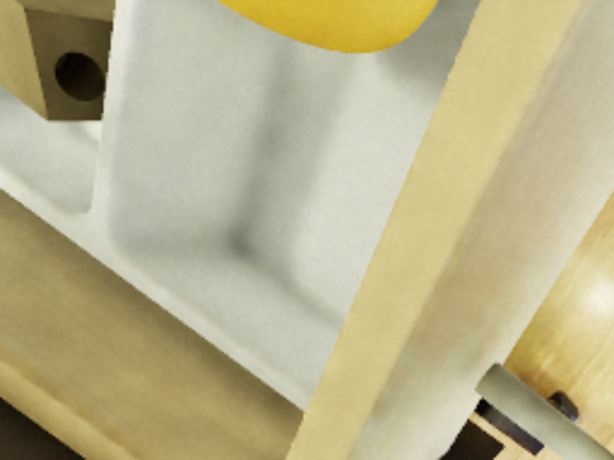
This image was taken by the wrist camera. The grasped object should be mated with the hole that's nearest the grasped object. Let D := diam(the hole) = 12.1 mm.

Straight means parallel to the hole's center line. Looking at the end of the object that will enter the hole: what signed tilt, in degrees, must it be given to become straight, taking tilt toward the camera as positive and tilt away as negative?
-3.9°
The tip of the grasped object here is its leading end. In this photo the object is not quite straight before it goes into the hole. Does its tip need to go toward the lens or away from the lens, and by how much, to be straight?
Away from the lens, 3.9°
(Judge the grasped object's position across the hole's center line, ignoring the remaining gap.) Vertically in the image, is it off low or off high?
High
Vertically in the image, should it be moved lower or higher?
Lower
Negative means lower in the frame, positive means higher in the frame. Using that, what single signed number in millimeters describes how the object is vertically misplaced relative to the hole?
+4.5 mm
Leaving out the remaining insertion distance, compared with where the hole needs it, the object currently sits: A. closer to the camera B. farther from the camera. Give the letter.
B
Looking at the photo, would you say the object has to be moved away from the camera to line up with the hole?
No
